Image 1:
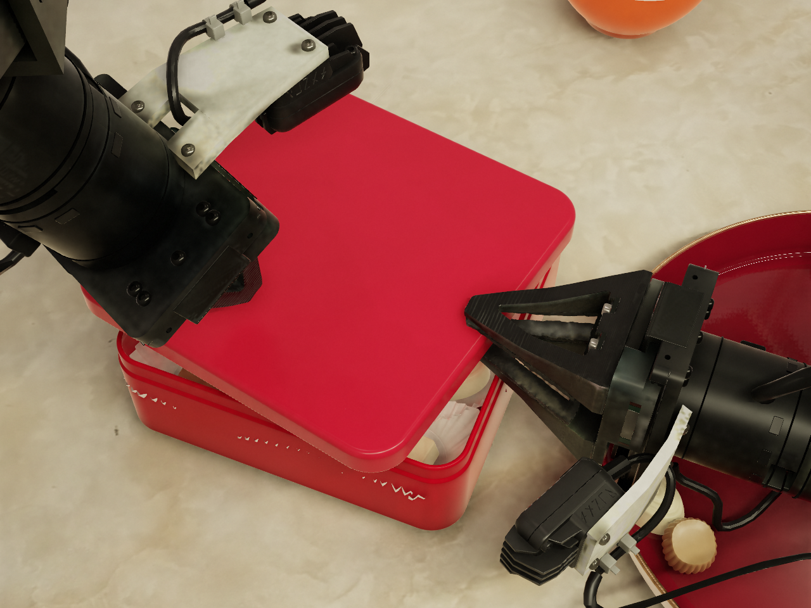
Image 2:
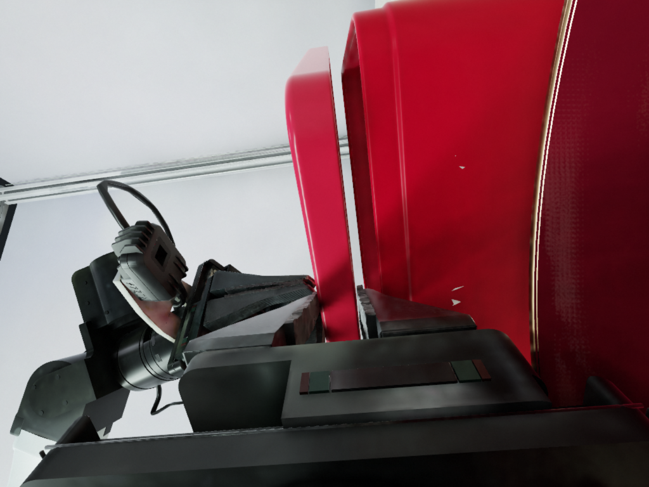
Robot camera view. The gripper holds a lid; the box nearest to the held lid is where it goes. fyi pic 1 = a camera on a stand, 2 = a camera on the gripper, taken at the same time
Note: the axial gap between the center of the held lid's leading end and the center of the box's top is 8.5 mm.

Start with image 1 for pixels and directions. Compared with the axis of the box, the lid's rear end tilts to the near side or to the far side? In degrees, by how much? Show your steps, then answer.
Leading end at (334, 259)
10 mm back along its center line: (333, 246)
If it were straight, that would be at (334, 246)
The difference has a component of 0.2 px to the far side
At about 1.55 px/mm, that's 0.2 / 1.55 = 0.1 mm
Its rear end leans asin(0.1 / 10) = 1° that way, so its leading end points to the near side
Answer: 1 degree to the far side
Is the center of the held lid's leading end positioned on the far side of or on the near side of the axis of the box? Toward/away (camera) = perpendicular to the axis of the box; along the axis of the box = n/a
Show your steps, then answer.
Image 1: leading end at (334, 259), box at (351, 272)
Image 2: leading end at (347, 218), box at (361, 217)
Let g be the gap along the axis, d the offset away from image 1's camera, and s the offset to the right in image 1
s ≈ -7.8 mm
In image 1 it looks 6.8 mm out along the axis: 0.62 g + 0.78 d + 0.01 s = 6.8
In image 2 it looks 8.9 mm out along the axis: 1.0 g + 0.01 d - 0.05 s = 8.9
Solving: g = 8.5 mm, d = 2.1 mm
Answer: Far side
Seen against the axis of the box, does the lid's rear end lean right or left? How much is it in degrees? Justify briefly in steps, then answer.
Leading end at (334, 259)
10 mm back along its center line: (333, 246)
If it were straight, that would be at (334, 246)
The difference has a component of 0.2 px left
At about 2.03 px/mm, that's 0.2 / 2.03 = 0.1 mm
Its rear end leans asin(0.1 / 10) = 1° that way, so its leading end points right
Answer: 1 degree left
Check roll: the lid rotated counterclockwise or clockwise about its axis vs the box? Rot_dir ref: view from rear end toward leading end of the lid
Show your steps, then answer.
Across its leading end, its midline runs from (192, 184) to (494, 342)
Matched to the box, that would run from (171, 208) to (510, 313)
So it's rolled about 12° clockwise
Answer: Clockwise
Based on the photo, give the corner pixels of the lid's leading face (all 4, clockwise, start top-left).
(68, 300), (298, 86), (586, 220), (383, 488)
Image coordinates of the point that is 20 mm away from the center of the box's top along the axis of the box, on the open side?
(349, 246)
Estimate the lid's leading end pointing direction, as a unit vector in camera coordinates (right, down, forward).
[0.00, 0.61, 0.79]
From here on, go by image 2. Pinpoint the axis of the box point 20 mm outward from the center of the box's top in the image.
(329, 222)
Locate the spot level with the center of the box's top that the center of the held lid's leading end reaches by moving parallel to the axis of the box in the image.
(361, 217)
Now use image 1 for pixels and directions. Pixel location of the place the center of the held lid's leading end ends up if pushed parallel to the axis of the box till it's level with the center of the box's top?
(335, 270)
